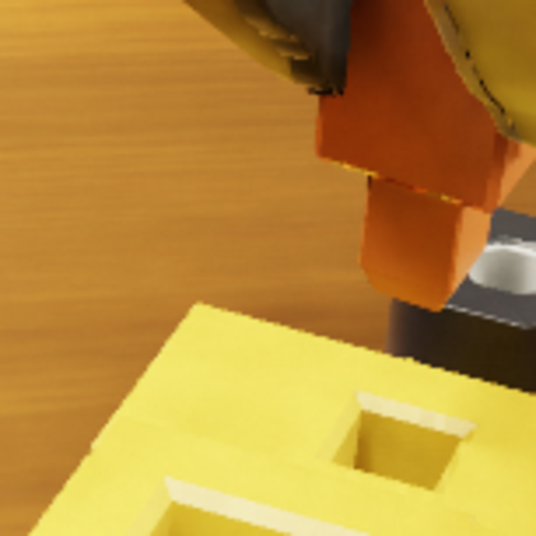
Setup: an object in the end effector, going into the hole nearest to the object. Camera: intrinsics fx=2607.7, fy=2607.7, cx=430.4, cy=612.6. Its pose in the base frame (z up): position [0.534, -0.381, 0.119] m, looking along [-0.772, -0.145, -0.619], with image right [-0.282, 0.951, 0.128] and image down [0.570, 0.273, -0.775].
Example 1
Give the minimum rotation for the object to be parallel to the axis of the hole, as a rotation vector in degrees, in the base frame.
[0, -3, 0]
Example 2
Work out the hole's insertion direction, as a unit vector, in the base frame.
[0.00, 0.00, -1.00]
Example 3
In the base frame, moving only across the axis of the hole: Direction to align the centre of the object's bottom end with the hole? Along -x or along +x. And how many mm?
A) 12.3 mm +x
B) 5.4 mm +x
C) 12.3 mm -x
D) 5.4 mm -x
B
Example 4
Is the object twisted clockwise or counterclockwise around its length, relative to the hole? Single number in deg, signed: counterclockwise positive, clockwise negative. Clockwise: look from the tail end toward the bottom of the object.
-5
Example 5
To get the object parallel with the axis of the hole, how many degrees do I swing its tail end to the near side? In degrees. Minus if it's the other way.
-3
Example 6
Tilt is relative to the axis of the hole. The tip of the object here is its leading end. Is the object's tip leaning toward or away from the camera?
It's leaning away from the camera.
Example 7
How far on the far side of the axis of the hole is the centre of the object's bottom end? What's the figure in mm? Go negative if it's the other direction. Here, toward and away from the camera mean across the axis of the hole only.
5.6
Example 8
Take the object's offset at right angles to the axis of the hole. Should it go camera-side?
Yes.
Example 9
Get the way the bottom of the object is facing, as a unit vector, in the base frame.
[-0.05, 0.00, -1.00]
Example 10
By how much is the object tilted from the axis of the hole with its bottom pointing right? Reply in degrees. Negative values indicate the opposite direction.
1
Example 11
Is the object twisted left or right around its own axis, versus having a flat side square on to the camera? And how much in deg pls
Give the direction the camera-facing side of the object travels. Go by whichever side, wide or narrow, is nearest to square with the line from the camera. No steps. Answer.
left, 18°
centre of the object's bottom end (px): [418, 286]
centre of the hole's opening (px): [398, 441]
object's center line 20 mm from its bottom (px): [448, 65]
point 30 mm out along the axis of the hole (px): [446, 110]
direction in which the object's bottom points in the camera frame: [-0.11, 0.74, 0.66]
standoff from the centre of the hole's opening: 11.4 mm
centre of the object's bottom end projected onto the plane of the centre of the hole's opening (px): [401, 402]
